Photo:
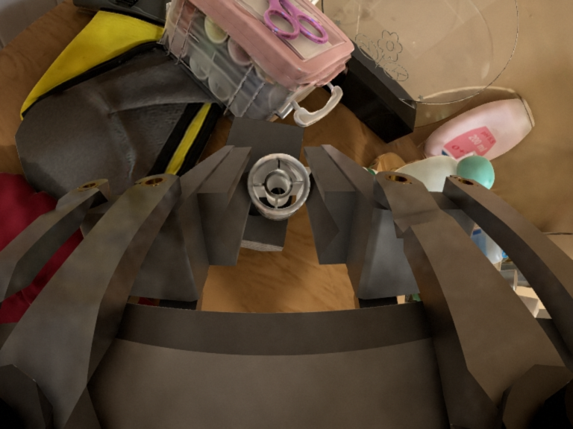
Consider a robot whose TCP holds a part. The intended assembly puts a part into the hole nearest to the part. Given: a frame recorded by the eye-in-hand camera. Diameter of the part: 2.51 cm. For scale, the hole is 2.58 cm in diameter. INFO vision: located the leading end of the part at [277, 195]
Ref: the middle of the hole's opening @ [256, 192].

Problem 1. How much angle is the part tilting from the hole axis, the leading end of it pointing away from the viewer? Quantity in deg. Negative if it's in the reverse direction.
8
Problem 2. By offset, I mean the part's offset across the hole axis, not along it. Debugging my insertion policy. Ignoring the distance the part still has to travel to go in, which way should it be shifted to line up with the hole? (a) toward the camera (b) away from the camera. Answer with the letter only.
b
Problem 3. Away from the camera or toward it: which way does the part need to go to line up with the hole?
away
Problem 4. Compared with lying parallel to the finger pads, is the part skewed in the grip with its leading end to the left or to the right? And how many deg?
Left, 1°
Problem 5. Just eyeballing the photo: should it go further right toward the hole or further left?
It should go further left.
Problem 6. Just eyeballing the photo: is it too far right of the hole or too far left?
It's too far right.
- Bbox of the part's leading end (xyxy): [253, 172, 302, 220]
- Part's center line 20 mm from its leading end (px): [278, 189]
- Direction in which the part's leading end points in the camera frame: [-0.04, 0.07, 1.00]
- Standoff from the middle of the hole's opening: 4.7 mm
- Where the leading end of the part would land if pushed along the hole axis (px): [277, 198]
